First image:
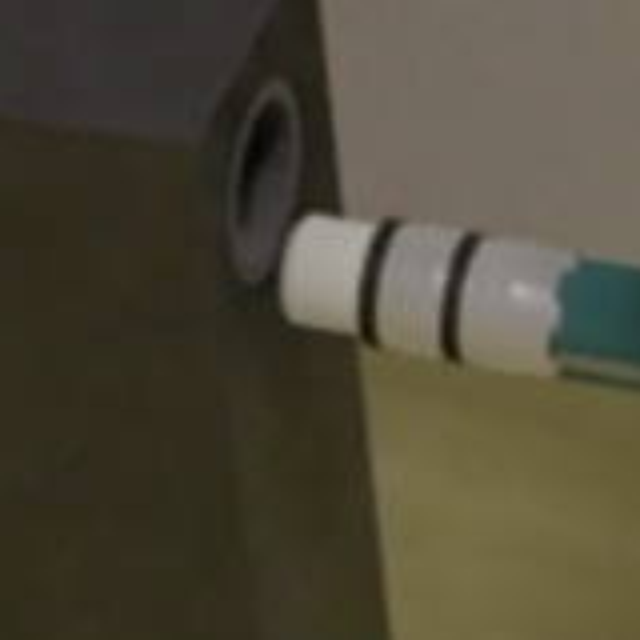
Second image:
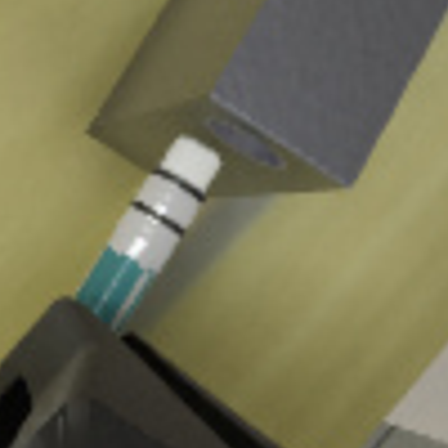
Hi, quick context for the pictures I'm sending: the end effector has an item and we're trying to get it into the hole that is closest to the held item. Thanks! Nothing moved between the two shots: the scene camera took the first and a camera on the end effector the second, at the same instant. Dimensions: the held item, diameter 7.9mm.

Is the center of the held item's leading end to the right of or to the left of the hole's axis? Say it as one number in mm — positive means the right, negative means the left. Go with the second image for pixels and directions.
-4.7
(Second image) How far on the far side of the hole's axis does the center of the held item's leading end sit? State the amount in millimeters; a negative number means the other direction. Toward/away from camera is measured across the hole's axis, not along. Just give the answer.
1.8
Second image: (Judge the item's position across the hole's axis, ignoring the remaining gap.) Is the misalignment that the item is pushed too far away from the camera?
Yes
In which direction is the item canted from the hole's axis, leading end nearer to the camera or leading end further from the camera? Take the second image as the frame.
Nearer
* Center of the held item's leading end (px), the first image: [294, 267]
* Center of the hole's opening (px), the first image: [264, 181]
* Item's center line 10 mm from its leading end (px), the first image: [453, 295]
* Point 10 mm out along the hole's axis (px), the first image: [422, 203]
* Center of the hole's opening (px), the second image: [245, 143]
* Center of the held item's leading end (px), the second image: [201, 147]
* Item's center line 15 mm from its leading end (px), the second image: [140, 245]
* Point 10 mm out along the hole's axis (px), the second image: [206, 209]
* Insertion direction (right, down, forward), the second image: [0.52, -0.80, 0.30]
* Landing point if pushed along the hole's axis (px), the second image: [212, 128]
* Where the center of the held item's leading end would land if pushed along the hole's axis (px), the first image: [247, 260]
